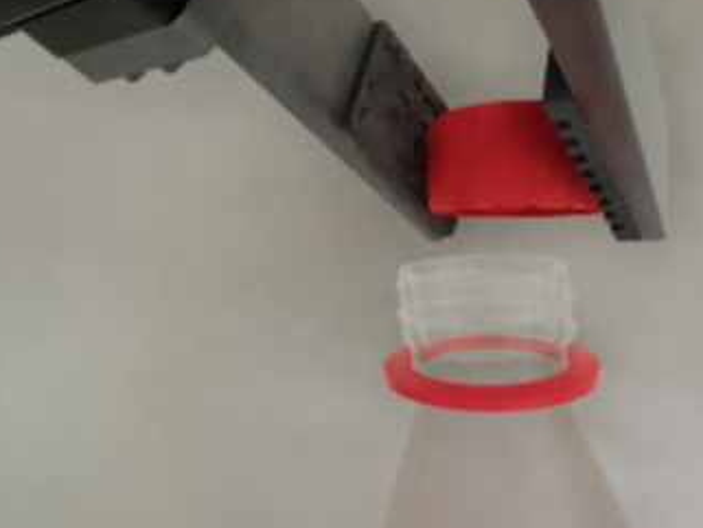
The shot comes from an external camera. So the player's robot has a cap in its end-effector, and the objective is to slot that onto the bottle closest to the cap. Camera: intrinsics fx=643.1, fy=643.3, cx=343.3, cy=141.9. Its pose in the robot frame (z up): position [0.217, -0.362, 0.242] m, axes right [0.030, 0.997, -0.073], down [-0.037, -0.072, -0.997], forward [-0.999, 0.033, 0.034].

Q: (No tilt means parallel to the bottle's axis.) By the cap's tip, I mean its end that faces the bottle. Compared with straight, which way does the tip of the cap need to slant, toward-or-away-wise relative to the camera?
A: Away from the camera
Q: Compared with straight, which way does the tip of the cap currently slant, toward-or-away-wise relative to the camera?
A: Toward the camera
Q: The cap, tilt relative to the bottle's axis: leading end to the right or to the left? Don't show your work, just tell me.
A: left
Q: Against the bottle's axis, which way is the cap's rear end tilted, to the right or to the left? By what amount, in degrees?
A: 3° right
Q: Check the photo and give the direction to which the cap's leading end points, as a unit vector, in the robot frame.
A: [0.14, -0.09, -0.99]
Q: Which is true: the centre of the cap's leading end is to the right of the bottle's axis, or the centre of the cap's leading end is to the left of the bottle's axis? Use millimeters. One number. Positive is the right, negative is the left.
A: 6.7
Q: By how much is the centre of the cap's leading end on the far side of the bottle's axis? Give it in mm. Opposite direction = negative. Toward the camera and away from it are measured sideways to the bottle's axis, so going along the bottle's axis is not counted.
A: 12.2
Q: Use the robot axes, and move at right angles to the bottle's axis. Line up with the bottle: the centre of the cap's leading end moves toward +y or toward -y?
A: -y
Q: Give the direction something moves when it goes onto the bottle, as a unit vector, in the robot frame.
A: [0.00, 0.00, -1.00]
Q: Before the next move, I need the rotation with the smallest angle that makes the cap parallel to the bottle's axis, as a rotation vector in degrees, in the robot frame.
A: [5, 8, 0]
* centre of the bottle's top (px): (480, 266)
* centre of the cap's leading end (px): (519, 212)
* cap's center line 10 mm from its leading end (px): (516, 154)
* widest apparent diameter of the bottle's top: 170 px
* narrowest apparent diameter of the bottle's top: 29 px
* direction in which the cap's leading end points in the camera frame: [-0.01, 0.98, -0.17]
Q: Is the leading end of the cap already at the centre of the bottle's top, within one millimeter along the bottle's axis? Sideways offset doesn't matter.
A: no
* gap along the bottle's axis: 6.9 mm
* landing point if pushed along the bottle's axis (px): (522, 252)
